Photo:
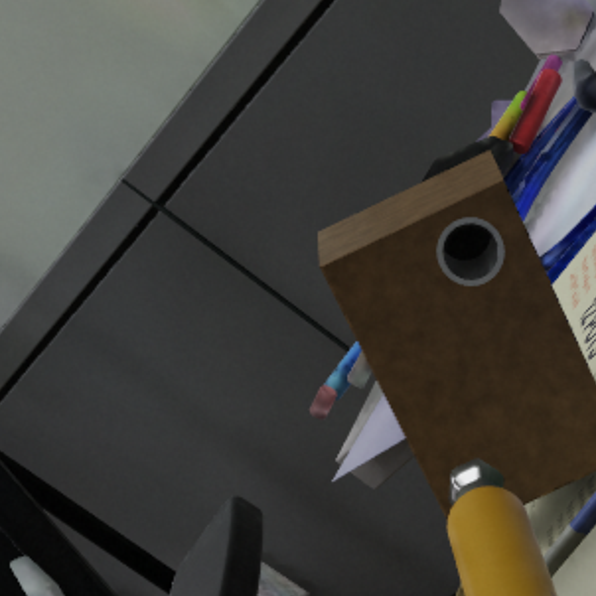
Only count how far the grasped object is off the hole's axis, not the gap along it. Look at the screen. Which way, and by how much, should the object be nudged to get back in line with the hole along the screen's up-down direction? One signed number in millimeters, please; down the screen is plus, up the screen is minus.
+6 mm
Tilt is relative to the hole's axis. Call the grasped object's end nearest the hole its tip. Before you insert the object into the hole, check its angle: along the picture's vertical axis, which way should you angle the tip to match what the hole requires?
Down
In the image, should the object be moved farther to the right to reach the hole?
Yes
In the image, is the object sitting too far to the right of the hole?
No
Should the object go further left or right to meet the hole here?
right
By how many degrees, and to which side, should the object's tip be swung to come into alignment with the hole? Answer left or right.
2 degrees, right
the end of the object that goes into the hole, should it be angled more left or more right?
right
